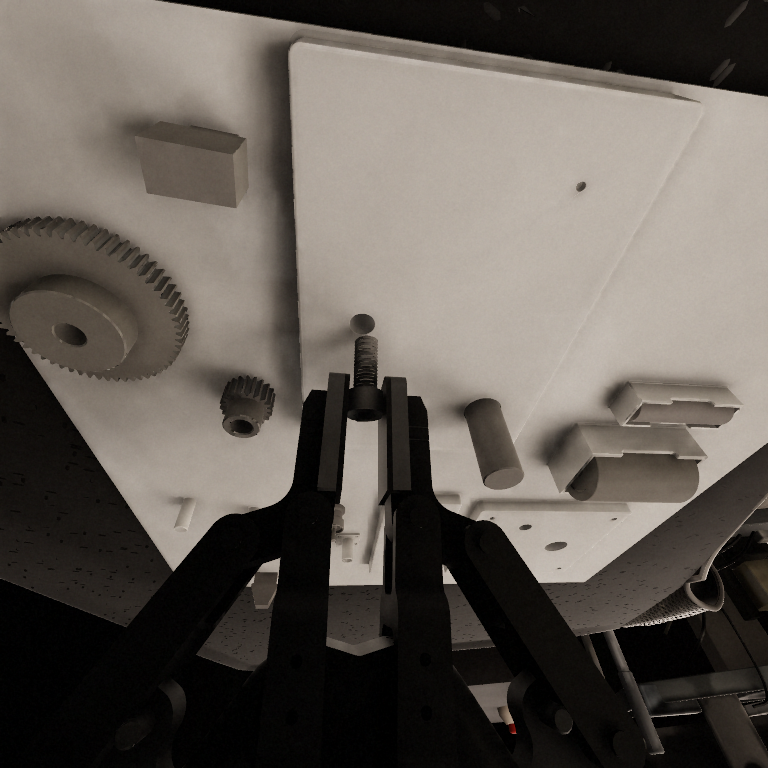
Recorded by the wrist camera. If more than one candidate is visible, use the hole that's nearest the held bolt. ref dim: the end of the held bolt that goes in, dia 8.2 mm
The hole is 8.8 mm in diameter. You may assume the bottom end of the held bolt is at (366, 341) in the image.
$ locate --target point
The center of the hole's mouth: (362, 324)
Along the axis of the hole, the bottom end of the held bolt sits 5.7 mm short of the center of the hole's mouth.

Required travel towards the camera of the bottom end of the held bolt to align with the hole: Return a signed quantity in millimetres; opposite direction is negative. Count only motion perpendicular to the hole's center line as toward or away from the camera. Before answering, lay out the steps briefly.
Leading end at (366, 341), hole at (362, 324)
Gap along the axis ≈ 5.7 mm
Pushed straight in, it lands at (366, 331)
Its miss has a component of 7.1 px further from the camera
Scale that way ≈ 2.24 px/mm
Offset = 7.1 / 2.24 = 3.2 mm
Answer: 3.2
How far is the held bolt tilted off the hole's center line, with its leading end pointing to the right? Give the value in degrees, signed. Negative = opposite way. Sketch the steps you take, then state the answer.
Leading end at (366, 341)
20 mm back along its center line: (365, 392)
If it were straight, that would be at (367, 379)
The difference has a component of 2.7 px to the left
At about 3.05 px/mm, that's 2.7 / 3.05 = 0.9 mm
Its tail end leans asin(0.9 / 20) = 3° that way, so its leading end points to the right
Answer: 3
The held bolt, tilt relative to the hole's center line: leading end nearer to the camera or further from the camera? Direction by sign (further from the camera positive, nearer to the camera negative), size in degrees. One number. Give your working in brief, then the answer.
Leading end at (366, 341)
20 mm back along its center line: (365, 392)
If it were straight, that would be at (367, 379)
The difference has a component of 15.8 px further from the camera
At about 2.17 px/mm, that's 15.8 / 2.17 = 7.3 mm
Its tail end leans asin(7.3 / 20) = 21° that way, so its leading end points nearer to the camera
Answer: -21
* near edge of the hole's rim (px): (361, 314)
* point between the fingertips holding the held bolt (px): (364, 406)
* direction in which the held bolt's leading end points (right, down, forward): [0.00, -0.91, 0.41]
